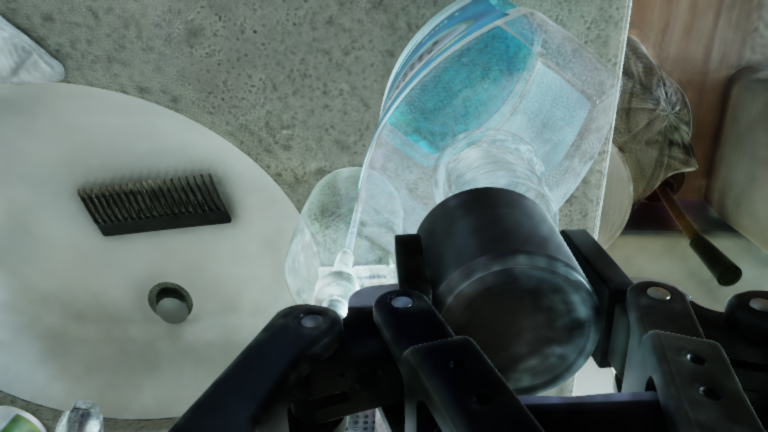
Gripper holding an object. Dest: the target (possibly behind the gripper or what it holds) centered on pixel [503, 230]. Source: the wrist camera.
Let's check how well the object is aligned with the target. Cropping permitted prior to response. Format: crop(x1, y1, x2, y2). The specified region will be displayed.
crop(340, 100, 640, 400)
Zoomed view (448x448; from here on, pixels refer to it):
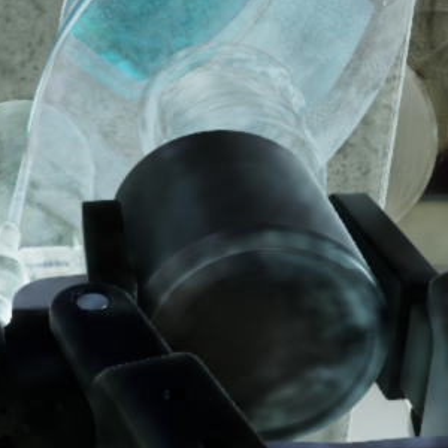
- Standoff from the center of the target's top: 14.6 mm
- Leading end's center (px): (216, 227)

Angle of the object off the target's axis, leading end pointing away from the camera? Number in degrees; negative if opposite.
0.5

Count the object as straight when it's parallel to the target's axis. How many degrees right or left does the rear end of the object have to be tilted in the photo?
3.9° left.
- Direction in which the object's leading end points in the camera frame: [-0.01, -0.38, 0.92]
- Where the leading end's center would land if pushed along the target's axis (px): (208, 195)
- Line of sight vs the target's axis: 26.8°
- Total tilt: 3.9°
